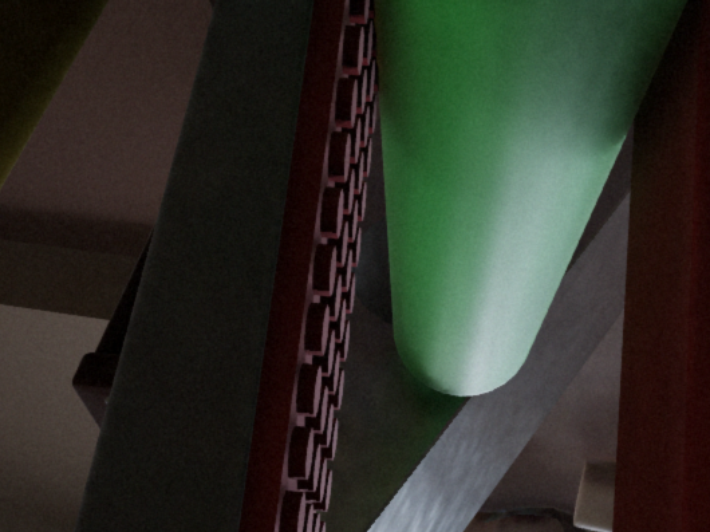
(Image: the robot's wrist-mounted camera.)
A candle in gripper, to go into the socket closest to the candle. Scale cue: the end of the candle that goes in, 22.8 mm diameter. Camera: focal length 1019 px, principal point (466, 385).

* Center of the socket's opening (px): (426, 265)
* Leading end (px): (462, 329)
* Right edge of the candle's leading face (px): (532, 327)
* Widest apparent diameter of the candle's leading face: 139 px
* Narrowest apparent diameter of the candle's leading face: 133 px
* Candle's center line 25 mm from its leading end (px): (471, 281)
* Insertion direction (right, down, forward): [0.01, 0.50, 0.87]
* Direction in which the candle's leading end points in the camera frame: [-0.05, 0.22, 0.97]
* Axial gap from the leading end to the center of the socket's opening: 3.2 mm
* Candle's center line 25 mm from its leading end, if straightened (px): (460, 234)
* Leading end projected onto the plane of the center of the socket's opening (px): (463, 340)
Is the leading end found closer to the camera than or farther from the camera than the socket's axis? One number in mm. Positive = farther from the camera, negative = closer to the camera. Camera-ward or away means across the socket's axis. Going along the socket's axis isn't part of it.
-15.8
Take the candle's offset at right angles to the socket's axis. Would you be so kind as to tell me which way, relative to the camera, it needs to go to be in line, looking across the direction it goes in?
Away from the camera
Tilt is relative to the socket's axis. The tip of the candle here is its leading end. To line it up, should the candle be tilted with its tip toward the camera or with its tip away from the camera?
Tilt it 17.4° with its tip toward the camera.
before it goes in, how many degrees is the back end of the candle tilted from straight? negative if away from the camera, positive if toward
+17.4°
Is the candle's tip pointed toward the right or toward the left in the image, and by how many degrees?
Toward the left, 2.6°
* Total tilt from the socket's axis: 17.6°
